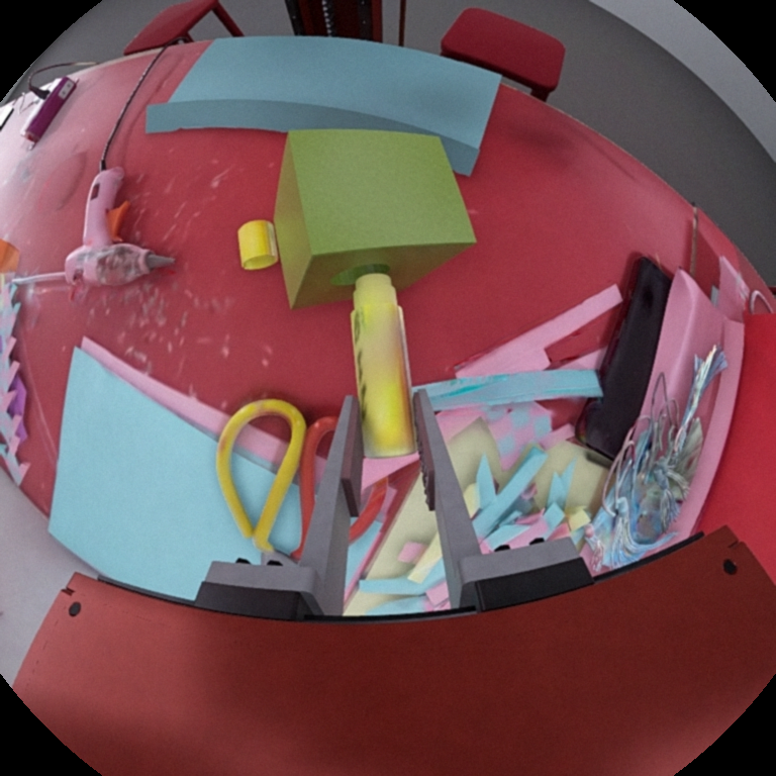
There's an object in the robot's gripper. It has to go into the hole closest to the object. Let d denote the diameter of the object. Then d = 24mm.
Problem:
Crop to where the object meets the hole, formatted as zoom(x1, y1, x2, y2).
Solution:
zoom(240, 190, 510, 460)
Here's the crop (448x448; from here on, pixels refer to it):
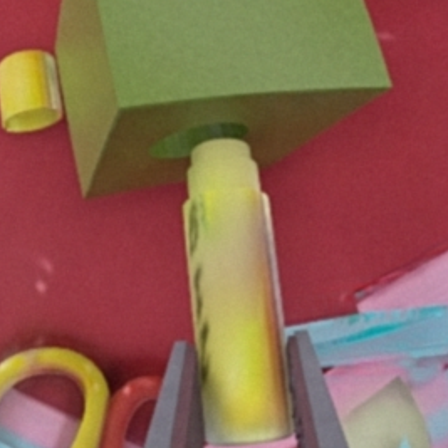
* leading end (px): [220, 152]
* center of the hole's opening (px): [199, 141]
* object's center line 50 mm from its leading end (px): [238, 321]
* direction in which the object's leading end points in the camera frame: [-0.11, -0.99, 0.13]
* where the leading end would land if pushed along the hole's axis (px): [218, 145]
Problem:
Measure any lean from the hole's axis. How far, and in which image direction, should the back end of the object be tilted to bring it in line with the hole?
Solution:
7° to the right
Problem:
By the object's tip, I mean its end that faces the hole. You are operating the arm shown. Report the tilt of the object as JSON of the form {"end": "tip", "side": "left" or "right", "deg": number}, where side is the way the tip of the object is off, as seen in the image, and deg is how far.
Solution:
{"end": "tip", "side": "right", "deg": 7}
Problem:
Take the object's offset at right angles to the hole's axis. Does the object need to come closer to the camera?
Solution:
Yes.
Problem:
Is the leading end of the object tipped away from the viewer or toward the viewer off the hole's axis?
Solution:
away
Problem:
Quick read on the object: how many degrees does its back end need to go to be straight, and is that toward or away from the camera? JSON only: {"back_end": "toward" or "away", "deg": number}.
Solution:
{"back_end": "away", "deg": 12}
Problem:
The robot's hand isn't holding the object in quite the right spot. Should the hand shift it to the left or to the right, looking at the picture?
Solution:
It should shift it to the left.
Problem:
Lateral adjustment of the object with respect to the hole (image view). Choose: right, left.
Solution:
Left
